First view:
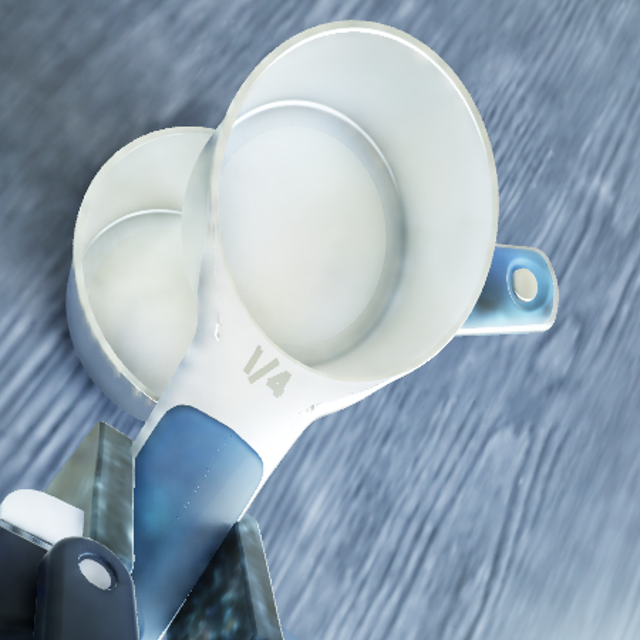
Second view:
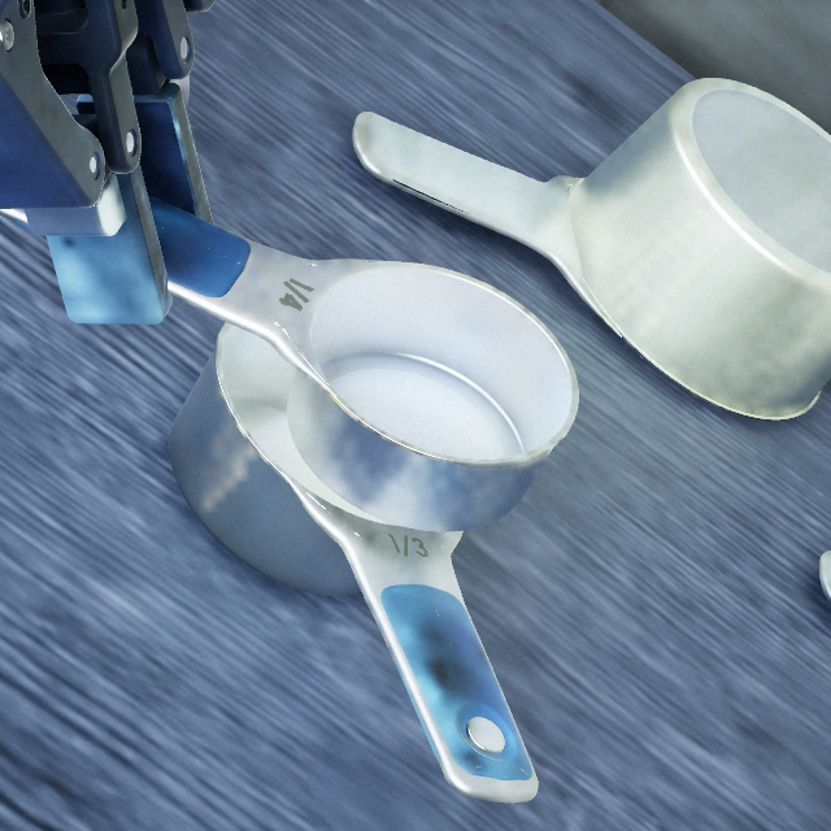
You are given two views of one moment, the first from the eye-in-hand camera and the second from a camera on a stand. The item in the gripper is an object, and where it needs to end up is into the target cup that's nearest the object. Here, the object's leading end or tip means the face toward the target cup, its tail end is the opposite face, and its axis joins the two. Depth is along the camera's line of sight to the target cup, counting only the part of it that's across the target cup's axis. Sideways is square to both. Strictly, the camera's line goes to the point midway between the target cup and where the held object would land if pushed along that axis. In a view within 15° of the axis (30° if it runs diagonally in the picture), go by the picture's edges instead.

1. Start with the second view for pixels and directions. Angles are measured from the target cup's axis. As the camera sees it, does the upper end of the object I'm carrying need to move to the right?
Yes

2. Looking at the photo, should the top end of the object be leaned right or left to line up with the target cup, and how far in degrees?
Right, 12°

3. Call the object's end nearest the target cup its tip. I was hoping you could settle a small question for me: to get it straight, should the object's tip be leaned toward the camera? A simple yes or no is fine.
Yes

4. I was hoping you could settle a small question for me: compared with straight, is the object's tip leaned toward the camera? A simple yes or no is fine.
No

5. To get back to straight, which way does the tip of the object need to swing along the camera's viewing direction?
Toward the camera

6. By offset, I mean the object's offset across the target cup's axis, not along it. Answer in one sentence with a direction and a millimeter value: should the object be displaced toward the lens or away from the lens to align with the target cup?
It should be displaced 6.7 mm away from the lens.

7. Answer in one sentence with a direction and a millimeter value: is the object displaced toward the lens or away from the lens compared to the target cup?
It is displaced 6.7 mm toward the lens.

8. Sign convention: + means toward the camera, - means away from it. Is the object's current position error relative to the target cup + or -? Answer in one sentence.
The error is +.

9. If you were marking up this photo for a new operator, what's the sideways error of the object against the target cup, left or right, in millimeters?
Right, 14.1 mm

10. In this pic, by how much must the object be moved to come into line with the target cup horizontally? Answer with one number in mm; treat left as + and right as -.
+14.1 mm
